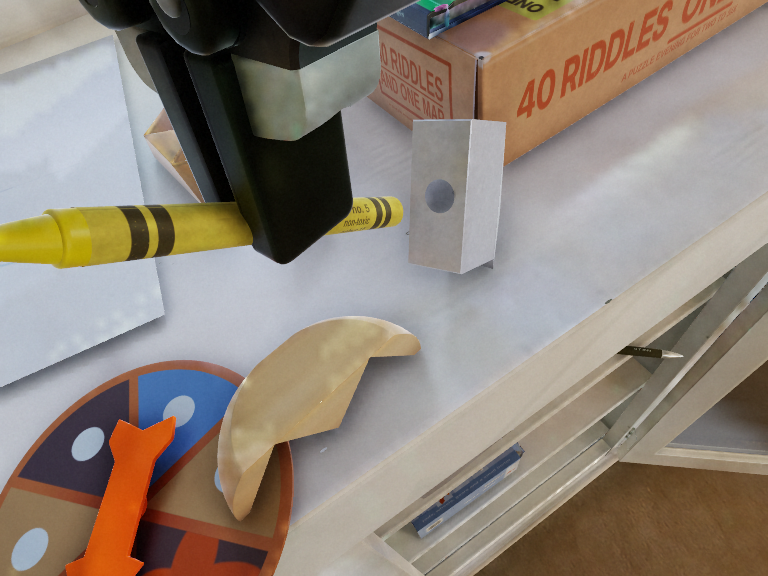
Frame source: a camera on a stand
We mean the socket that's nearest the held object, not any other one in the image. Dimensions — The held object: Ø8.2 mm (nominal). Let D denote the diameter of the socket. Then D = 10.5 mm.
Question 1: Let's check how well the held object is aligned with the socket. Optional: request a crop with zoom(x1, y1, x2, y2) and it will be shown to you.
zoom(330, 110, 490, 270)
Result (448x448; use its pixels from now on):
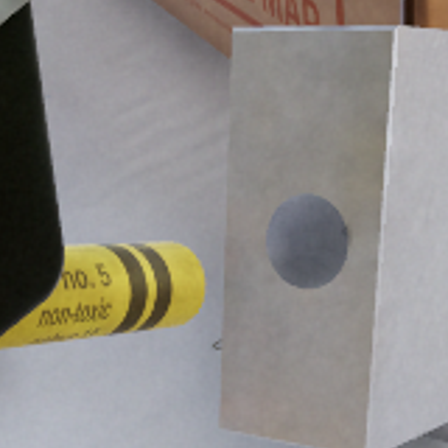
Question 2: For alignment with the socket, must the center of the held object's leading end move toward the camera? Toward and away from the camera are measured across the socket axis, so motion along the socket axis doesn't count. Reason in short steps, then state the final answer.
Leading end at [172, 284], socket at [306, 242]
Gap along the axis ≈ 24.9 mm
Pushed straight in, it lands at [300, 258]
Its miss has a component of 8.9 px away from the camera
Scale that way ≈ 7.81 px/mm
Offset = 8.9 / 7.81 = 1.1 mm
Answer: yes
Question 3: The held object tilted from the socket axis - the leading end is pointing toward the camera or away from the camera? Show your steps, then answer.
Leading end at [172, 284]
10 mm back along its center line: [111, 289]
If it were straight, that would be at [109, 297]
The difference has a component of 3.6 px toward the camera
At about 8.53 px/mm, that's 3.6 / 8.53 = 0.4 mm
Its rear end leans asin(0.4 / 10) = 2° that way, so its leading end points away from the camera
Answer: away
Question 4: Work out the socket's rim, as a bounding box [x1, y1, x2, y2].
[266, 193, 348, 289]
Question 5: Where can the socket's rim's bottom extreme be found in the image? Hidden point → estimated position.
[314, 288]
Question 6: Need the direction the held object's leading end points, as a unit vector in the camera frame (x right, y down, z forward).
[0.57, -0.18, 0.80]
